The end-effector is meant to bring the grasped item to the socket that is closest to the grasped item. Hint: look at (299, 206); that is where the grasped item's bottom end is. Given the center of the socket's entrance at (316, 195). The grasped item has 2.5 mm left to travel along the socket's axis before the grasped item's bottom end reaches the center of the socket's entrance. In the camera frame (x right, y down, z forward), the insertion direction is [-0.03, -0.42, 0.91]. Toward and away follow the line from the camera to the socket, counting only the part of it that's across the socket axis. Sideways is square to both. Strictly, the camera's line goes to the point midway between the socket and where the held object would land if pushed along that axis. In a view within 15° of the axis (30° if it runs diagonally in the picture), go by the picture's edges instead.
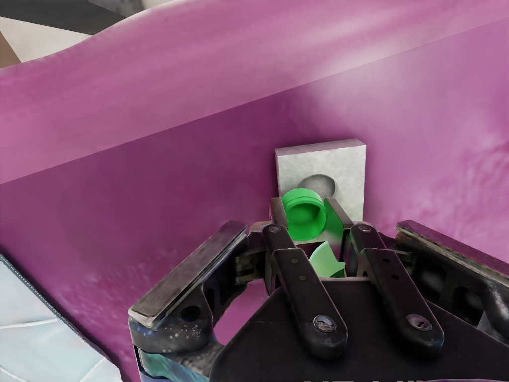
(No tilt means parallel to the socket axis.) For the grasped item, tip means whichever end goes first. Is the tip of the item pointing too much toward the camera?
Yes
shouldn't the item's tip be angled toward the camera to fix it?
no
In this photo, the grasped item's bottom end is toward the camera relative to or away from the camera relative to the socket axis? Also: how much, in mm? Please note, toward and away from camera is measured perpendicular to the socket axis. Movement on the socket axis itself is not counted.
away, 1 mm
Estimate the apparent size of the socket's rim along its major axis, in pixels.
47 px
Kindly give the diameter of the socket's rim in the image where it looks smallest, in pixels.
41 px
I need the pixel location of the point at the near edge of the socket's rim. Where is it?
(307, 176)
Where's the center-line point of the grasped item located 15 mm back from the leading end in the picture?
(303, 220)
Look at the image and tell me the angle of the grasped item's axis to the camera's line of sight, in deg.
34°
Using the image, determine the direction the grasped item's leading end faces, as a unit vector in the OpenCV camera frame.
[-0.01, -0.49, 0.87]
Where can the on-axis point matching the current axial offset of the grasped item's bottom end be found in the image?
(317, 197)
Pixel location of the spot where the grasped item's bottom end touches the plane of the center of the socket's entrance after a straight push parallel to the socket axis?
(298, 204)
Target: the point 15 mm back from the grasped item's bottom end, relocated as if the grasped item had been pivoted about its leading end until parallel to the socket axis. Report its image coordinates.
(304, 218)
